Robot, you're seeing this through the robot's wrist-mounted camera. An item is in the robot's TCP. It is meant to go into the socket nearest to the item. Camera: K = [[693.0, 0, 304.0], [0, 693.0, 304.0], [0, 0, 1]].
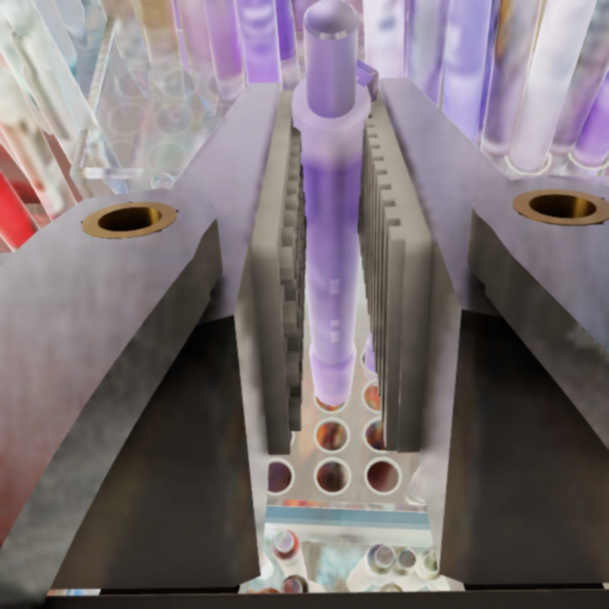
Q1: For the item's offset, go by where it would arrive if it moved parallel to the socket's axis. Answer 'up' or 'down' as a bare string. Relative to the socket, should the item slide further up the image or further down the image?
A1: up
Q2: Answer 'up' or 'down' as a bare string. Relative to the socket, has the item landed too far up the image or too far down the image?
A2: down
